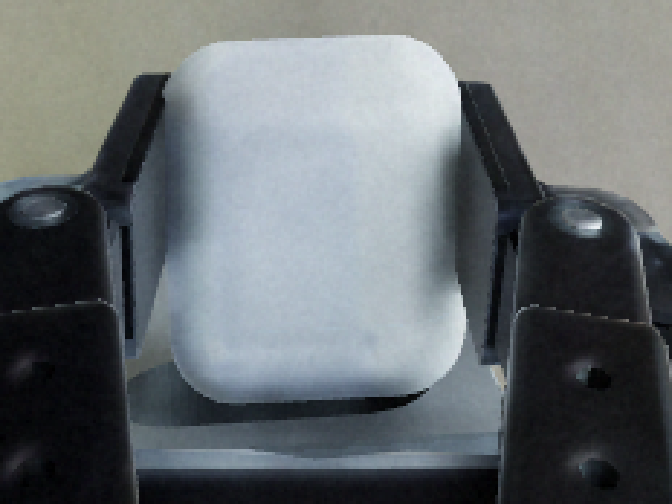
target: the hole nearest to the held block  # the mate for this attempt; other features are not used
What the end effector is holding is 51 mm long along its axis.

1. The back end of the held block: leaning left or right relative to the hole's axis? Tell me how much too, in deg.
1 deg right
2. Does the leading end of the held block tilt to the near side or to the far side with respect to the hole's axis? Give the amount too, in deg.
9 deg to the far side
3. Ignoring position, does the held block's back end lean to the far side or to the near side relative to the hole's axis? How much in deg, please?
9 deg to the near side
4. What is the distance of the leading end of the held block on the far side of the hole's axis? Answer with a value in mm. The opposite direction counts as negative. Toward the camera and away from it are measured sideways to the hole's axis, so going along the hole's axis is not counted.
-5.6
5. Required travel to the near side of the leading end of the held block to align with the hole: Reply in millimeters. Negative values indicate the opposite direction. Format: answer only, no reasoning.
-5.6
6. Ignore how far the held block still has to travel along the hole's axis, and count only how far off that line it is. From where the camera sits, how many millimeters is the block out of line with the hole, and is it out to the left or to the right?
6.5 mm, to the right
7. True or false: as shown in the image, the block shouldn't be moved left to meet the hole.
False
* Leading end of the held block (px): [319, 386]
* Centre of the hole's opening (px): [275, 382]
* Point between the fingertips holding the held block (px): [313, 133]
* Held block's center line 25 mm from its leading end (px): [313, 219]
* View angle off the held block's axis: 60 deg
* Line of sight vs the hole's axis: 69 deg
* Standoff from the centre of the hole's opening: 1.1 mm
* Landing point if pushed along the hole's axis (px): [319, 394]
